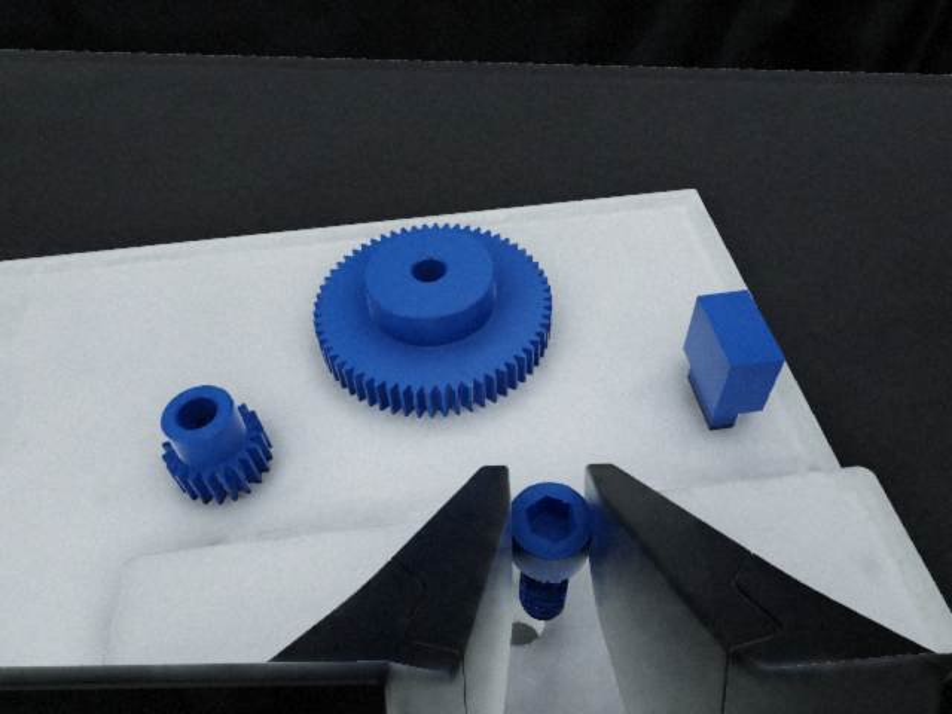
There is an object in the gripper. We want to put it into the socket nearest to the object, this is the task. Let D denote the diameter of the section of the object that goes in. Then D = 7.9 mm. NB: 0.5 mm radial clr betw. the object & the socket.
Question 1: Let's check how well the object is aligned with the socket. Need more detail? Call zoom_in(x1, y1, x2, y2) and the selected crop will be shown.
zoom_in(430, 490, 650, 710)
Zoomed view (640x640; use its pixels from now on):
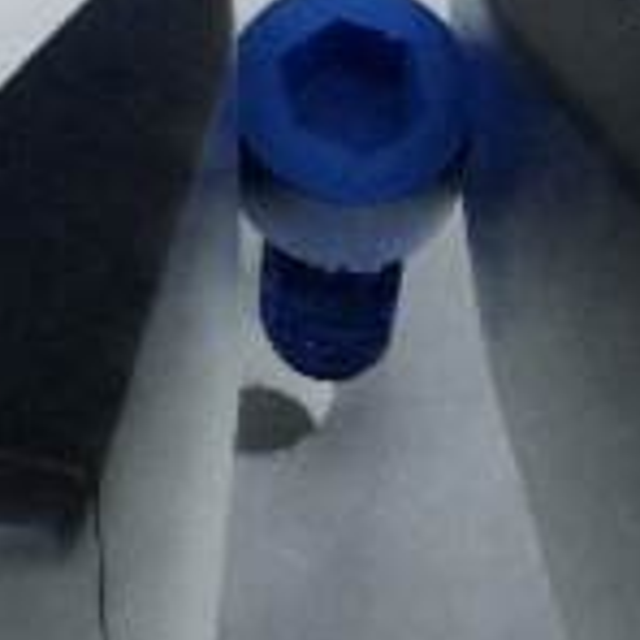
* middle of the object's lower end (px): x=326, y=315
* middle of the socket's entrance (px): x=258, y=378
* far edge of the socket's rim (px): x=262, y=306
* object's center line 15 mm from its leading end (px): x=338, y=201
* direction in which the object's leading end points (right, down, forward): [0.03, 0.66, 0.75]
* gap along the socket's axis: 8.0 mm
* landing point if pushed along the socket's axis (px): x=322, y=365
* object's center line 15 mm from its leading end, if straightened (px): x=334, y=204

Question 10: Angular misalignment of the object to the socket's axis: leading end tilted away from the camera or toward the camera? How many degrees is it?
toward, 1°

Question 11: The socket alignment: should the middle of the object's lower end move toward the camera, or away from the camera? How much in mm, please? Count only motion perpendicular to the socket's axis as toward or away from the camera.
toward, 1.1 mm

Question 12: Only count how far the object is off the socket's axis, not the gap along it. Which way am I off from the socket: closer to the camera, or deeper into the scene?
Deeper into the scene.

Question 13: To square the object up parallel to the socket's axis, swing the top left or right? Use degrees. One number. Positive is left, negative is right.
1
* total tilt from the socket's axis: 1°
